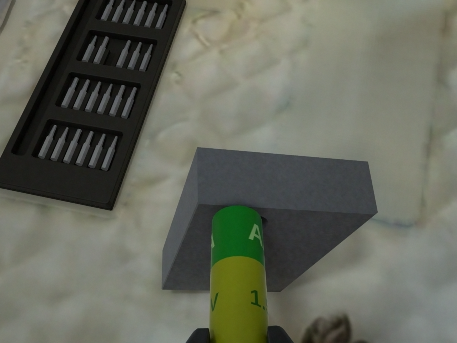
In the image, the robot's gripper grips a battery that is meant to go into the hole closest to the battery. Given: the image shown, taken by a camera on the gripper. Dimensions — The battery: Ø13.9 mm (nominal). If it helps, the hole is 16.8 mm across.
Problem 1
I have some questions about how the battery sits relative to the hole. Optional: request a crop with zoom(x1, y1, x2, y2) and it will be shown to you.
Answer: zoom(90, 83, 350, 343)
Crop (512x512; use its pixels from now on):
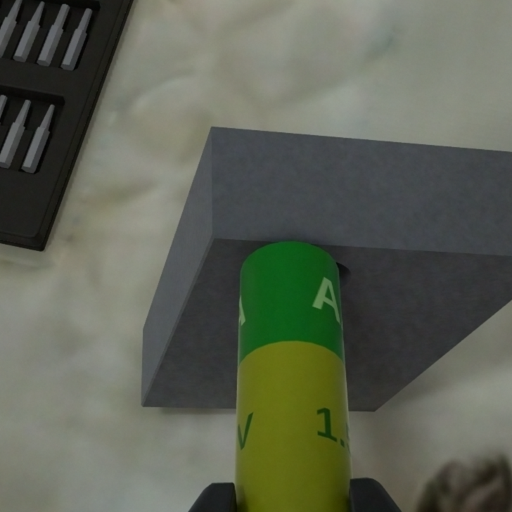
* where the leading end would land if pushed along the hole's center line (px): [288, 246]
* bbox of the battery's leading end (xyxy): [240, 233, 338, 299]
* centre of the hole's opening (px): [297, 278]
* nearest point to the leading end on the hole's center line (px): [298, 299]

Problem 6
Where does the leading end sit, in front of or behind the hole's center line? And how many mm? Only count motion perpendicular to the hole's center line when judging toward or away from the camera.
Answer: 12.9 mm in front

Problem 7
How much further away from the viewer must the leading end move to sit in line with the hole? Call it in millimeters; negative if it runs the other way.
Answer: +12.9
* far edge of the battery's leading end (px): [290, 299]
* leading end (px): [289, 267]
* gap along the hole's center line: 3.4 mm
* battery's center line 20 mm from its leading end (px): [291, 385]

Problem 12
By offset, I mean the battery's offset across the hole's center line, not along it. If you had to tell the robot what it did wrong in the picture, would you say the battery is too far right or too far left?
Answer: I'd say it's too far left.

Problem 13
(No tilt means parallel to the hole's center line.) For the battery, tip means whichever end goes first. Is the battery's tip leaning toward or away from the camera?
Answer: It's leaning away from the camera.

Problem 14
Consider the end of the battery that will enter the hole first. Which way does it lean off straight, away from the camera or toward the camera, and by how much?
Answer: Away from the camera, 19°
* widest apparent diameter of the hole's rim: 108 px
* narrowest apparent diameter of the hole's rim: 40 px
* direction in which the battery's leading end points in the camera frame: [0.00, -0.68, 0.73]
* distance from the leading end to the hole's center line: 12.9 mm
